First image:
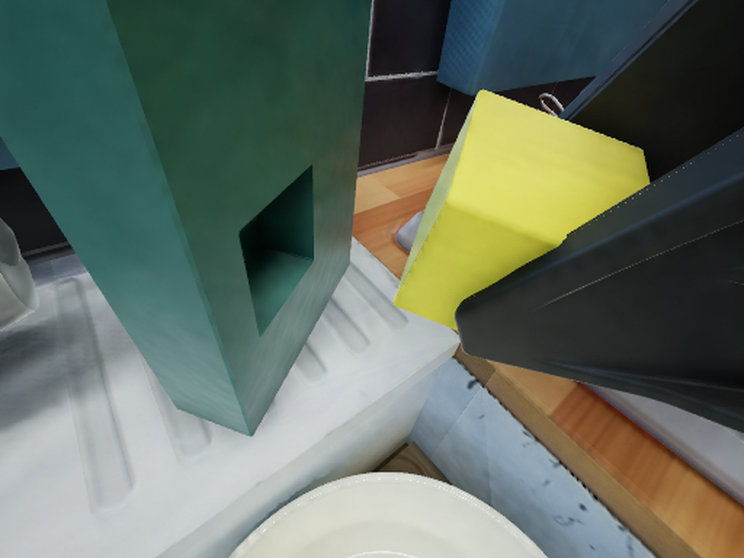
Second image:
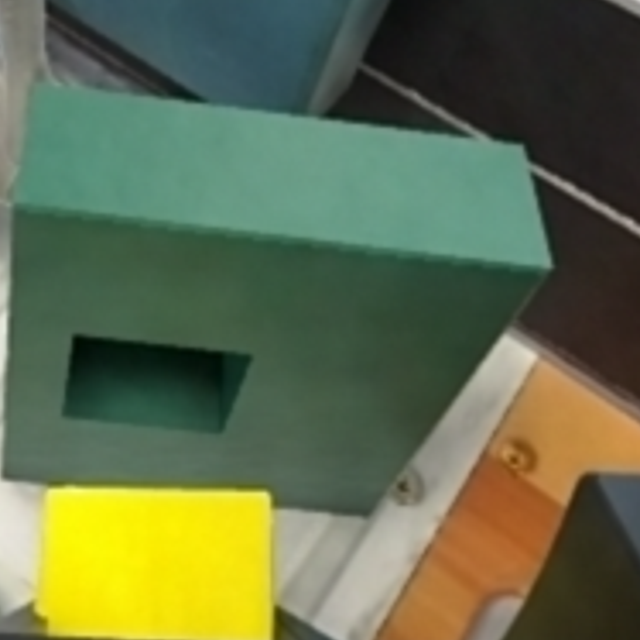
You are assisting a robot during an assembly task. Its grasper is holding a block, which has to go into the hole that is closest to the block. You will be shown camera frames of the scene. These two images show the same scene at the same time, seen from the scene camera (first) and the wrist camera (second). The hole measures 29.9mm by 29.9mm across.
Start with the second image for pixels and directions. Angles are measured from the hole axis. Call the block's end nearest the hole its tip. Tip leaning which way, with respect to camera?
Toward the camera.

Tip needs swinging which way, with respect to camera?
Away from the camera.

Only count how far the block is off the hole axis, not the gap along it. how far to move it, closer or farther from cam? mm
farther, 20 mm

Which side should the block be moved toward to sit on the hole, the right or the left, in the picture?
left

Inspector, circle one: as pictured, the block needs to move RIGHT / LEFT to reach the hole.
Left

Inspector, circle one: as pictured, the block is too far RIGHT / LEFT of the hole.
Right
